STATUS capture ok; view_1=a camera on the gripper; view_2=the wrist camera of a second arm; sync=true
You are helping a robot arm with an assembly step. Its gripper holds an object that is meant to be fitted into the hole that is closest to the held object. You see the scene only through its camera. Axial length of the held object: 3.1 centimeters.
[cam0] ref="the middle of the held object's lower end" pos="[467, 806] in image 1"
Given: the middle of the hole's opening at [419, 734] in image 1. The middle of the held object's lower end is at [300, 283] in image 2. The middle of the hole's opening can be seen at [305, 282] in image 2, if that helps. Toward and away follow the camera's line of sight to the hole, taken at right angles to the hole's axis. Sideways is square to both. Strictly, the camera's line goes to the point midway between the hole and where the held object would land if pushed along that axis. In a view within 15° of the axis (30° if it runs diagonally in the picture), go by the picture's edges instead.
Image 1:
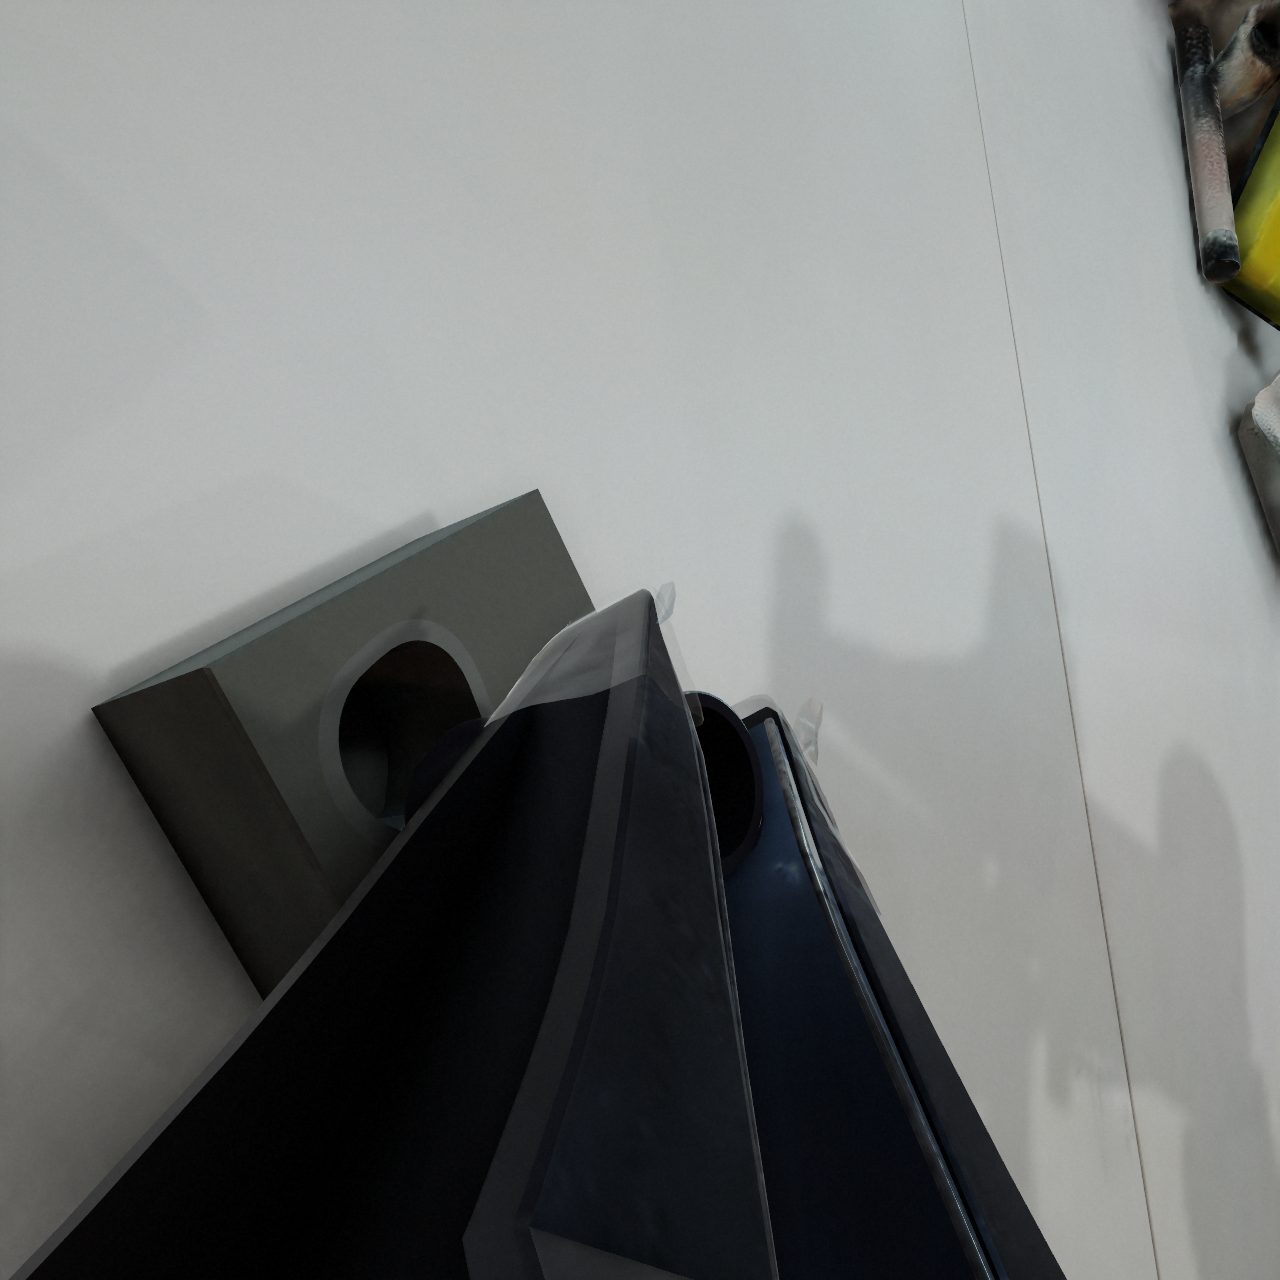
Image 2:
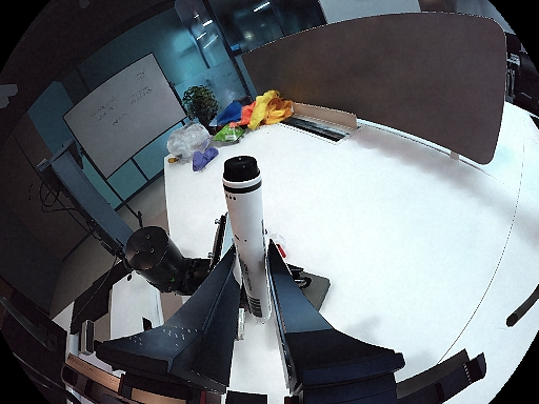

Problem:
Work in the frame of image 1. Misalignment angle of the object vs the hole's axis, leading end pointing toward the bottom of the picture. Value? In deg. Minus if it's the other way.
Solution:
0
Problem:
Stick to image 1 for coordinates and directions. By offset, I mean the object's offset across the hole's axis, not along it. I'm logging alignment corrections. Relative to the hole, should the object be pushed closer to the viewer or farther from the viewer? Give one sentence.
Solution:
It should be pushed farther from the viewer.
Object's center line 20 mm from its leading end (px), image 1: [613, 786]
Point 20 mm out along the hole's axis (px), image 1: [551, 705]
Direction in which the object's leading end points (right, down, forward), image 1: [-0.73, 0.18, 0.66]
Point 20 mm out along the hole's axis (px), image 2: [302, 276]
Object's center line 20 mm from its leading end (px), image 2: [296, 278]
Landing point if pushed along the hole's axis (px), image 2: [301, 285]
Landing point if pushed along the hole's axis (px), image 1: [425, 812]
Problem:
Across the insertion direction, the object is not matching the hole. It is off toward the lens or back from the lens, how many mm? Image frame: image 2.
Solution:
Toward the lens, 1.4 mm.
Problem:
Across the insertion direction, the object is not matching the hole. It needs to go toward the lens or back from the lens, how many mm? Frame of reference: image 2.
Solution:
Back from the lens, 1.4 mm.
